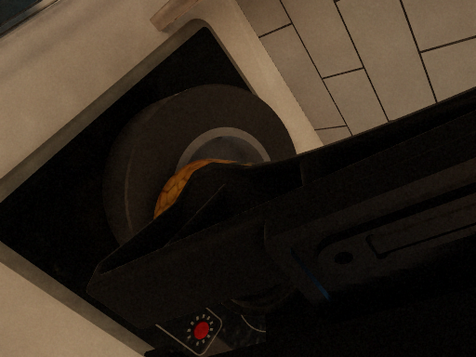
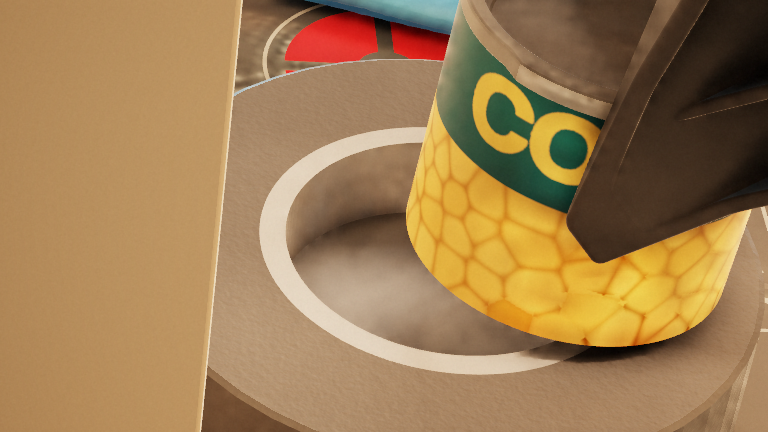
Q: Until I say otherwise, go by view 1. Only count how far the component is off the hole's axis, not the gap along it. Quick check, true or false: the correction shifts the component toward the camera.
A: False
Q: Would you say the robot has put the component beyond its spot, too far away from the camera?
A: No
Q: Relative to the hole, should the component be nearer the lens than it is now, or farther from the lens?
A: Farther
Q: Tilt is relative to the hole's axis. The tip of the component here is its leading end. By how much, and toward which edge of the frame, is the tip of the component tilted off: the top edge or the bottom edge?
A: 5° toward the top edge
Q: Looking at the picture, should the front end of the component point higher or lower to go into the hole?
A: lower
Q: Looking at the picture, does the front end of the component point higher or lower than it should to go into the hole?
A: higher
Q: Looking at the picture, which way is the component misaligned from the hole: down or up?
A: Down
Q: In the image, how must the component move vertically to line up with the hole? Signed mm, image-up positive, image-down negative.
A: +16.7 mm
